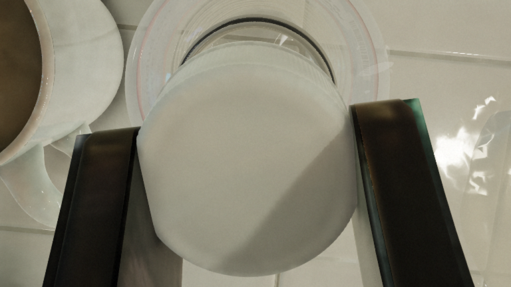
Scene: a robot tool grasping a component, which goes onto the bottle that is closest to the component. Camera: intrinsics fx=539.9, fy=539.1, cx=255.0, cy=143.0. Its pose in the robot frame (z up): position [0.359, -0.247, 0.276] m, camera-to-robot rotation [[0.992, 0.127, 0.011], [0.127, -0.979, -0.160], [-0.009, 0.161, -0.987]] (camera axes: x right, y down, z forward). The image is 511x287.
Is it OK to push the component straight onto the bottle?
No. Tilt the component's rear end 11 degrees up in the image, pivoting on its leading end. Shift the component 4 mm up in the image. Then push it straight on.

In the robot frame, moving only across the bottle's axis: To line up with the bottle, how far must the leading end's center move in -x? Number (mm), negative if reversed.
0

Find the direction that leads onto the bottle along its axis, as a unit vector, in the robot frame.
[0.00, 0.00, -1.00]

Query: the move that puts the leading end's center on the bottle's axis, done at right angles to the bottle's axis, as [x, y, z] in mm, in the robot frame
[0.0, 3.8, 0.0]

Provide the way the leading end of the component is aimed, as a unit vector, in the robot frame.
[-0.02, 0.19, -0.98]

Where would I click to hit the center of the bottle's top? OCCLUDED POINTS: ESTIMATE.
(254, 104)

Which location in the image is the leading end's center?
(249, 140)

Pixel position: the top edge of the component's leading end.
(249, 40)

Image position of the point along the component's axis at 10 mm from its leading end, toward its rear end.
(247, 171)

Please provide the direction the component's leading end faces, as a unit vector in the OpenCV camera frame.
[0.02, -0.34, 0.94]

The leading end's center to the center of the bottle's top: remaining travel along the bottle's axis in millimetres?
Can't tell exactly from nearly end-on: about 3 to 14 mm. A side view would settle it.

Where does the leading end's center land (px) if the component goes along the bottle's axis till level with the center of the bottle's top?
(251, 129)

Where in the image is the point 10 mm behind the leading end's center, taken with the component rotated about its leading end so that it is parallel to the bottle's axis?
(248, 155)
